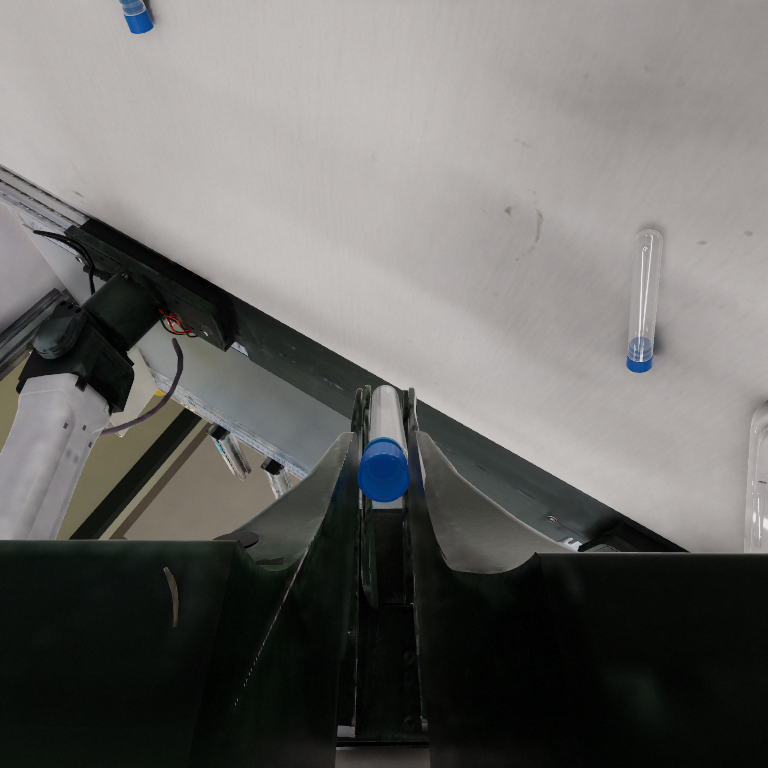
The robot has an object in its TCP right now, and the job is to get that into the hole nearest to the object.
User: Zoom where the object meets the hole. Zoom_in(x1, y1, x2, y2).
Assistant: zoom_in(340, 380, 470, 510)
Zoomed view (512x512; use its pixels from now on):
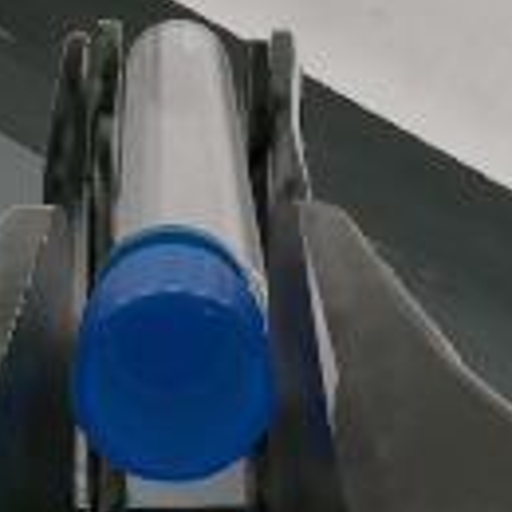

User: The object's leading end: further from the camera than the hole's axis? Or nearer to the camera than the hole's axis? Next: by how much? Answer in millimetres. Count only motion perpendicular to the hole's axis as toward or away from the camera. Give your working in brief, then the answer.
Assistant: Leading end at (171, 291), hole at (193, 314)
Gap along the axis ≈ 11.5 mm
Pushed straight in, it lands at (169, 235)
Its miss has a component of 80.4 px nearer to the camera
Scale that way ≈ 12.37 px/mm
Offset = 80.4 / 12.37 = 6.5 mm
Answer: 6.5 mm nearer

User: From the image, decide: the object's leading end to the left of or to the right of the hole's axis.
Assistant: left
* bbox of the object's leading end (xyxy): [93, 217, 248, 363]
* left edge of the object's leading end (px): (93, 294)
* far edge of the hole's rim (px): (196, 384)
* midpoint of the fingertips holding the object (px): (175, 182)
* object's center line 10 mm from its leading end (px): (172, 347)
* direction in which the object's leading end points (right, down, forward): [-0.01, -0.24, 0.97]
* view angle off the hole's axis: 22°
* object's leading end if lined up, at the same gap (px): (196, 375)
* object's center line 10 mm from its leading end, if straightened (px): (173, 346)
